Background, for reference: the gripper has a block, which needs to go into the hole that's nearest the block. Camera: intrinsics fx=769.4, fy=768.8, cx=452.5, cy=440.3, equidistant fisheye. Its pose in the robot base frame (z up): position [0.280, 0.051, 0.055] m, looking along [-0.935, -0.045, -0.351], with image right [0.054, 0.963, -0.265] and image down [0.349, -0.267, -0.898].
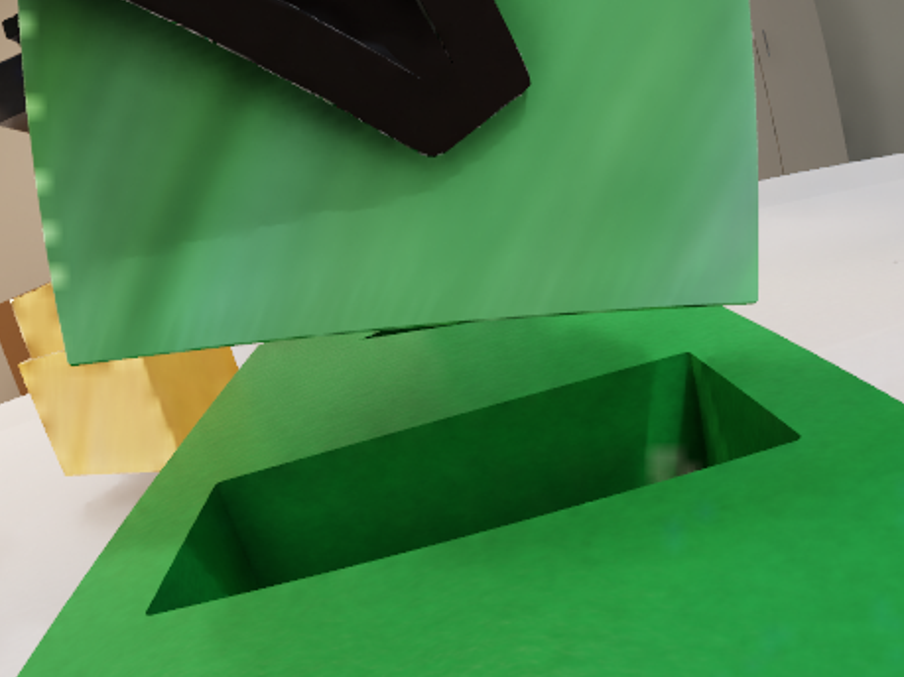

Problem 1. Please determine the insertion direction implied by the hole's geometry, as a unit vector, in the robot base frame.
[0.00, 0.00, -1.00]
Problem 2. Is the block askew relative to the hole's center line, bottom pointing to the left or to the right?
left
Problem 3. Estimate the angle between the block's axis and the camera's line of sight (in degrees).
80°
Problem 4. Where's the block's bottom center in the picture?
(409, 295)
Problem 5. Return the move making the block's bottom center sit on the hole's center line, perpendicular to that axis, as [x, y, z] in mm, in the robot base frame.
[3.3, -0.2, 0.0]
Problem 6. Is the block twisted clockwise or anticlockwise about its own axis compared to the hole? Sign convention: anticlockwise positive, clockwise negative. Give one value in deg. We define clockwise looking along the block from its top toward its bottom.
-1
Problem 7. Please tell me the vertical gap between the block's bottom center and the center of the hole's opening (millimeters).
18.0 mm
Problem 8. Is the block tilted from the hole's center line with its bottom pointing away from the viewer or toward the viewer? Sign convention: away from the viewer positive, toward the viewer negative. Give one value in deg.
1
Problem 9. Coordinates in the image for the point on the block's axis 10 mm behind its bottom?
(400, 198)
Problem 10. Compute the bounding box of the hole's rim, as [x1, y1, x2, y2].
[143, 351, 804, 617]
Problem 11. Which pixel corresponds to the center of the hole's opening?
(456, 465)
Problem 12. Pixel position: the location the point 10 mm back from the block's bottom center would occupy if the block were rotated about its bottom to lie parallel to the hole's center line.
(381, 201)
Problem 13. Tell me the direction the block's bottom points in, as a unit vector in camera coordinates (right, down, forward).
[0.08, 0.93, 0.36]
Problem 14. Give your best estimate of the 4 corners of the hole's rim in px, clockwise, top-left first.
(216, 482), (688, 351), (804, 438), (143, 617)
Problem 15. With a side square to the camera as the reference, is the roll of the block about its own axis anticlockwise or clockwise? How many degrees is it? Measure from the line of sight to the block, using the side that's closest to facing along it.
clockwise, 2°
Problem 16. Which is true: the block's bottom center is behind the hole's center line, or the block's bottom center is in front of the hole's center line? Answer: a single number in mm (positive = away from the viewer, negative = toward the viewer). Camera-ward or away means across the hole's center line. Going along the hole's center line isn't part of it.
3.3
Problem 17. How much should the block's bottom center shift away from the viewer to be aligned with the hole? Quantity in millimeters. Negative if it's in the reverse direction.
-3.3
